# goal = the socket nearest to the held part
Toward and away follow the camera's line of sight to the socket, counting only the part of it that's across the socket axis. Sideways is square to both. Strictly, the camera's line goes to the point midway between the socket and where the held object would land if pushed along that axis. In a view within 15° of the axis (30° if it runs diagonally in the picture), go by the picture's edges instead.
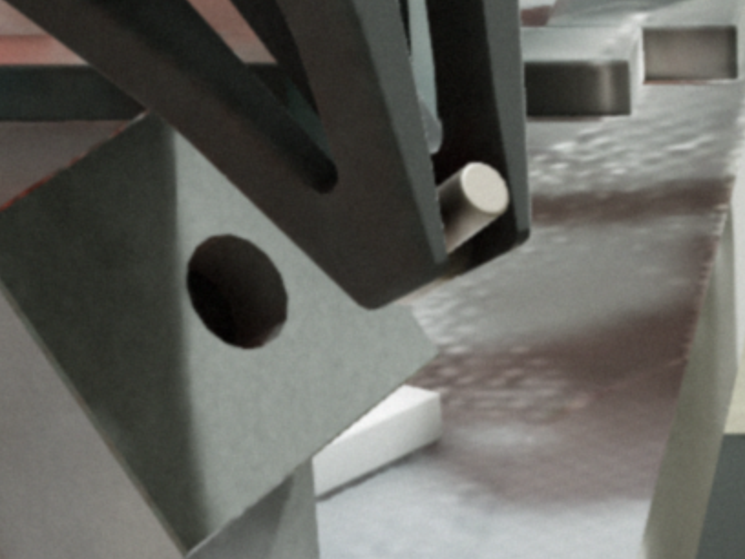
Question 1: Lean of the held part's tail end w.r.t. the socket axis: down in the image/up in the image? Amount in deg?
Up, 5°
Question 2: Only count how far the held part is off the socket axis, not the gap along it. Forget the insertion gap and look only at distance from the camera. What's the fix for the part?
Move it away from the camera.
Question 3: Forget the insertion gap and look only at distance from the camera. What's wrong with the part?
Too close to the camera.
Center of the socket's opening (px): (237, 291)
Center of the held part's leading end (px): (392, 258)
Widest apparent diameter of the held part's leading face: 106 px
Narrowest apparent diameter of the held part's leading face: 76 px
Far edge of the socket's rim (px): (277, 268)
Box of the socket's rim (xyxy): [186, 234, 287, 349]
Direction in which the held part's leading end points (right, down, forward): [-0.59, 0.40, 0.70]
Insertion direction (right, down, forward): [-0.63, 0.33, 0.70]
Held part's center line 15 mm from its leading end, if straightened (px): (467, 214)
